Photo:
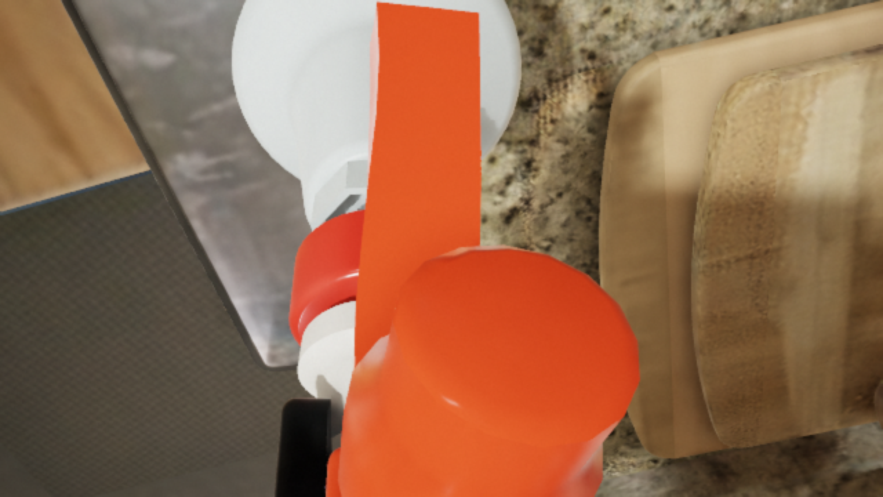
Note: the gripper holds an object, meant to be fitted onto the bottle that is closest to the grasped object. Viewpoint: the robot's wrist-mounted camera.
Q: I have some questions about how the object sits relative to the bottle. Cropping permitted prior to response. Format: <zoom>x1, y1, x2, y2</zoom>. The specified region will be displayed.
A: <zoom>140, 77, 560, 497</zoom>
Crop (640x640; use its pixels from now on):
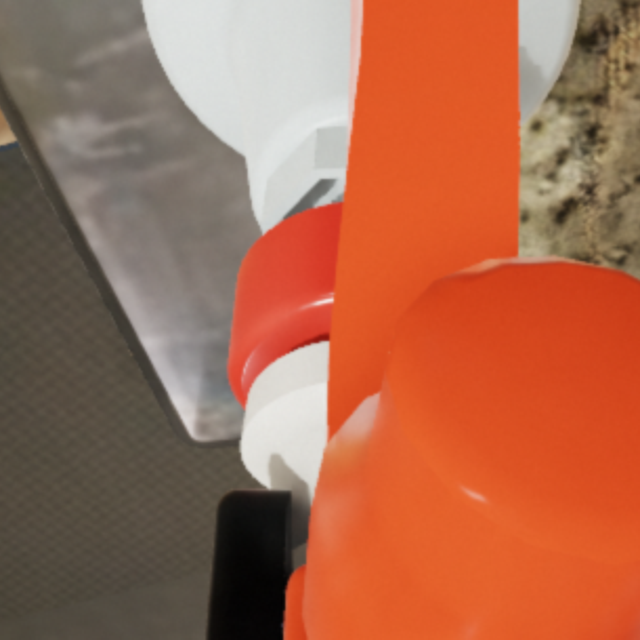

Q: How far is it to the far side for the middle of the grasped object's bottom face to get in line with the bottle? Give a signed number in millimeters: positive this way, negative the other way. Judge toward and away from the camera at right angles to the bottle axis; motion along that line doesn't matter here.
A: -3

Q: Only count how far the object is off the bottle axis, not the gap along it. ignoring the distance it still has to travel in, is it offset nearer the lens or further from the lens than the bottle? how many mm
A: further from the lens, 3 mm

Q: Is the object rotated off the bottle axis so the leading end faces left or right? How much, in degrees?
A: 0°

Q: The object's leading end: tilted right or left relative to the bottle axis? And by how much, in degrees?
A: 0°

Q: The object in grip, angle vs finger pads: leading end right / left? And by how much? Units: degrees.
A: 1° right

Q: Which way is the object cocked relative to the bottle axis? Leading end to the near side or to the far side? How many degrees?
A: 12° to the near side

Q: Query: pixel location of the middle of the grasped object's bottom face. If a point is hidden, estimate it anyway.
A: (367, 294)

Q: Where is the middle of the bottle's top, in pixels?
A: (365, 252)

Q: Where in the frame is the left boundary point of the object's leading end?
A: (236, 294)

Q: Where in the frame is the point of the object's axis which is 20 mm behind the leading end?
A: (367, 423)

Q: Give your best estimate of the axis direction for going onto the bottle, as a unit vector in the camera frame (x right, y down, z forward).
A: [-0.07, -0.57, 0.82]

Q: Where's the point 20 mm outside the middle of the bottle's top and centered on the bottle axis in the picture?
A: (365, 350)

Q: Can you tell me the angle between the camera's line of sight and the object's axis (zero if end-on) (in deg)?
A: 48

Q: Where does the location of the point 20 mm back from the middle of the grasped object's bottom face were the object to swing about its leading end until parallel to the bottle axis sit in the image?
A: (368, 398)

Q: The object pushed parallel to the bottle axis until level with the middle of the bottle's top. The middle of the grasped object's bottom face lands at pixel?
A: (367, 270)

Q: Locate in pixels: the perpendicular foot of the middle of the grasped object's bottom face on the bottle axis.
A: (365, 276)

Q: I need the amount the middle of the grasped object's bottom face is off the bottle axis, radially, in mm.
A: 3
